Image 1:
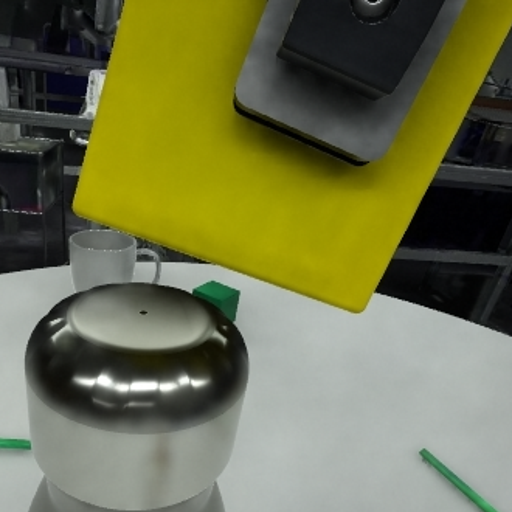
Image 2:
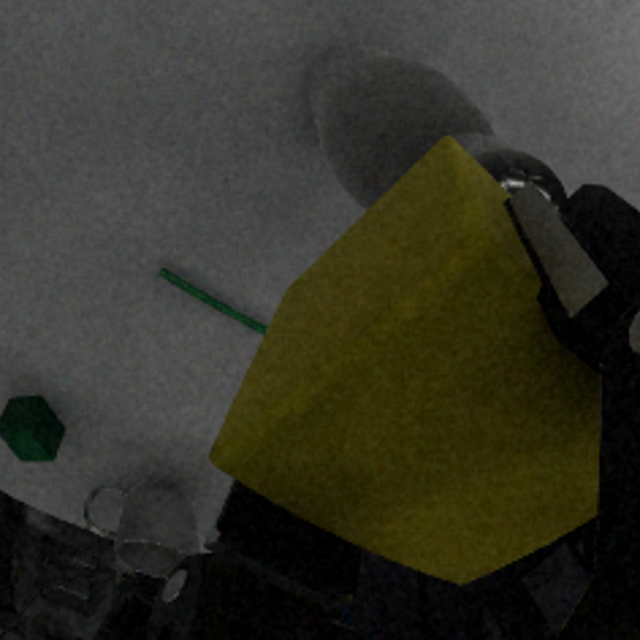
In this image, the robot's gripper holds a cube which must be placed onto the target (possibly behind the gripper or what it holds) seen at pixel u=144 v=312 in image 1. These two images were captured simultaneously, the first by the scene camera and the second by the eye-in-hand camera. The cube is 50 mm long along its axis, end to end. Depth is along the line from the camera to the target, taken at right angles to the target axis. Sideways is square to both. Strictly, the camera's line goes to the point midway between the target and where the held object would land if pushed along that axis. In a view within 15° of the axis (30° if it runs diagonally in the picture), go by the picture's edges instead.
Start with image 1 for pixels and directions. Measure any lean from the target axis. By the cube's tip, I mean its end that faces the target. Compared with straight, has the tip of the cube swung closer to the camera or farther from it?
closer
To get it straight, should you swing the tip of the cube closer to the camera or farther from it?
farther
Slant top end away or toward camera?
toward
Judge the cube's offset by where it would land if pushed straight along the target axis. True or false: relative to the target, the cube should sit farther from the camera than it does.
False
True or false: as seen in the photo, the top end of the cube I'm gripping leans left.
False
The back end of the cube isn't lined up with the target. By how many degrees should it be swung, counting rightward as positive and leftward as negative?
-13°
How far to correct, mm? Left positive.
12.4 mm
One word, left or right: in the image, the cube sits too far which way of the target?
right
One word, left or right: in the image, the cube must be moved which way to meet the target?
left
